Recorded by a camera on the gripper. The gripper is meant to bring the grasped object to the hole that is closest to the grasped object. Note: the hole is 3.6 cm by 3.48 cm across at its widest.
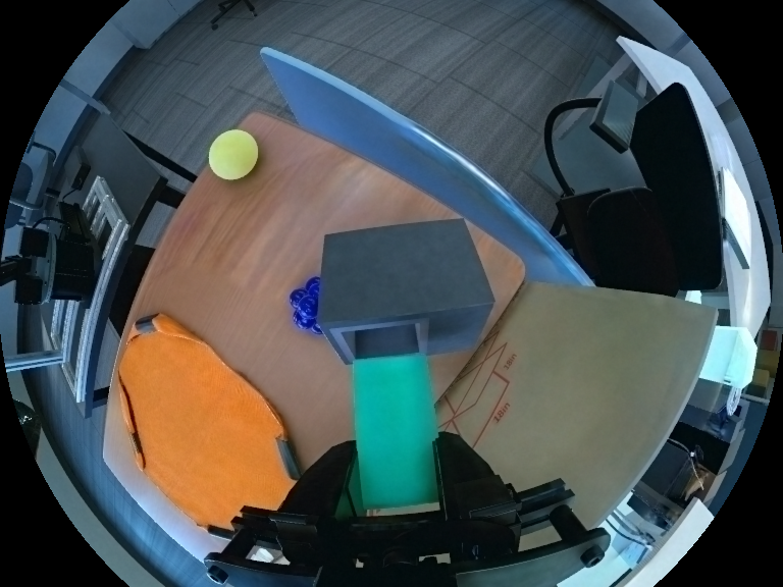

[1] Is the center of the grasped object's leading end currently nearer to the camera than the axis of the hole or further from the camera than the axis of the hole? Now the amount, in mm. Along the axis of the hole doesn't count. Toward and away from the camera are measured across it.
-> 6.0 mm nearer

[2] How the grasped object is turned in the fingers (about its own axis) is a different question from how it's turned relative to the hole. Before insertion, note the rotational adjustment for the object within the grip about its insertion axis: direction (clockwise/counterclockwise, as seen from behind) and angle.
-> Counterclockwise, 8°

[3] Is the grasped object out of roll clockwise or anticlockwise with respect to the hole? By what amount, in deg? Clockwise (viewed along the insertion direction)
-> 5° clockwise

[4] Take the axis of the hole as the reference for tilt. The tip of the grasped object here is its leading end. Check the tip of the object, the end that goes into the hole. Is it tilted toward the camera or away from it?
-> Away from it
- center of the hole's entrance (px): (383, 343)
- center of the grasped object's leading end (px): (389, 369)
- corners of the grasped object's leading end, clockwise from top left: (352, 358), (425, 353), (419, 377), (359, 382)
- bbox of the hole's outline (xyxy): [340, 323, 419, 359]
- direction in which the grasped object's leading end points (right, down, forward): [-0.09, -0.79, 0.61]
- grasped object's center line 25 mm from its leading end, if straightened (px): (394, 423)
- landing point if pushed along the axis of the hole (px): (386, 338)
